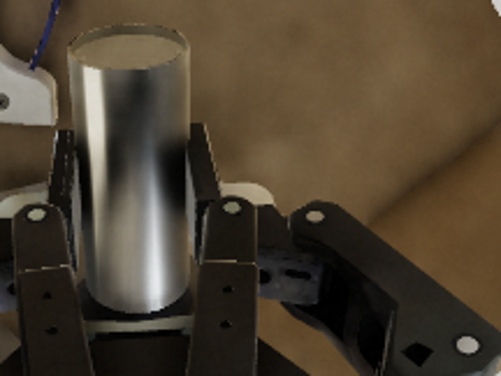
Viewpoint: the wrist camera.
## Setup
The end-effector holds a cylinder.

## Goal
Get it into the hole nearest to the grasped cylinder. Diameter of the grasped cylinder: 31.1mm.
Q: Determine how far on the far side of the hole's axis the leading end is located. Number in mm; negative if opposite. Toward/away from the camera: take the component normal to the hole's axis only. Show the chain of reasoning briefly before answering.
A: Leading end at (137, 279), hole at (130, 299)
Gap along the axis ≈ 9.1 mm
Pushed straight in, it lands at (138, 302)
Its miss has a component of 3.5 px nearer to the camera
Scale that way ≈ 1.88 px/mm
Offset = 3.5 / 1.88 = 1.9 mm
Answer: -1.9
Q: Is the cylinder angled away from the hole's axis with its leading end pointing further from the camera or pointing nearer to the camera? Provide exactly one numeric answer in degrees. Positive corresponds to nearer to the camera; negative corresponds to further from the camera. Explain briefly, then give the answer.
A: If it were straight, the cylinder would be seen about 55° from end-on
It's seen about 49° from end-on
Its tail end leans 55 - 49 = 6° nearer to the camera, so its leading end points further from the camera
Answer: -6
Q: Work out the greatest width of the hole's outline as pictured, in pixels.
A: 110 px
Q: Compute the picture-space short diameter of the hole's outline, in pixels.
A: 64 px
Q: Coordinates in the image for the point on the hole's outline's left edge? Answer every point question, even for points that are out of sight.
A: (75, 301)
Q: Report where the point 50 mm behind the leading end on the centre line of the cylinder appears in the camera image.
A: (132, 139)
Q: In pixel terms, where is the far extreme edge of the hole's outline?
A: (129, 269)
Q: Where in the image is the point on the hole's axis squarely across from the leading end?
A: (129, 276)
